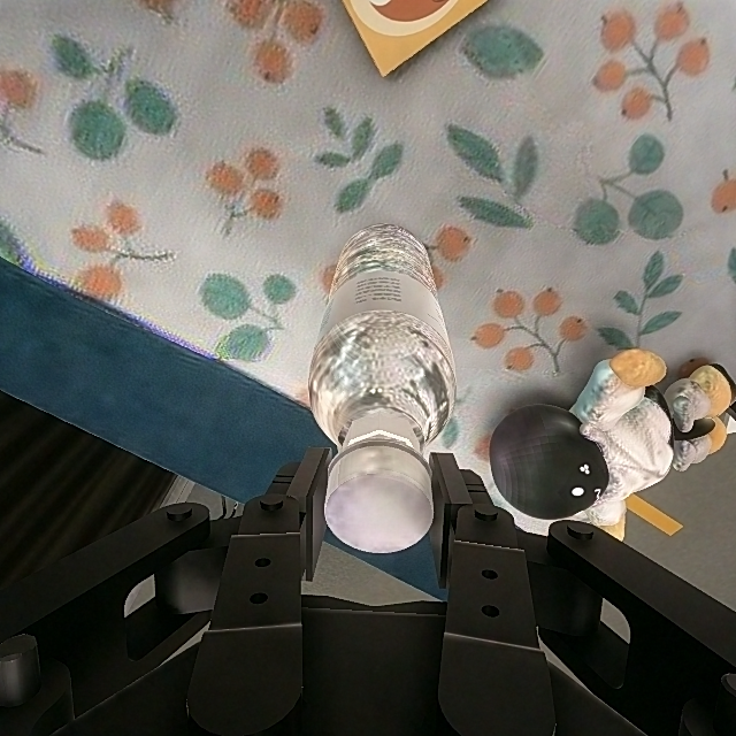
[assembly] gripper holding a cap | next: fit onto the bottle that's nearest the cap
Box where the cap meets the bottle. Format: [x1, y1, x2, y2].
[270, 390, 450, 570]
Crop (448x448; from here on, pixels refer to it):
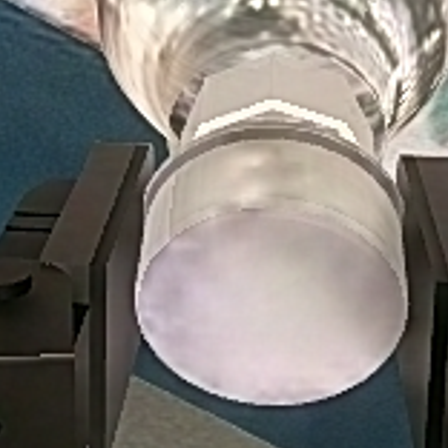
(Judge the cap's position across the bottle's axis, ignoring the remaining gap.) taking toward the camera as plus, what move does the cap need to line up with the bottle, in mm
-3.8 mm
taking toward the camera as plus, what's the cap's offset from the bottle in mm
+3.8 mm
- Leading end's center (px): [272, 227]
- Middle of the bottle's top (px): [275, 181]
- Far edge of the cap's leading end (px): [271, 324]
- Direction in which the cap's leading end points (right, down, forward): [0.04, -0.47, 0.88]
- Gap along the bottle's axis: 13.3 mm
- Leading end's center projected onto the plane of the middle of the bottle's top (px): [274, 157]
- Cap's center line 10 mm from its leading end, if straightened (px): [271, 286]
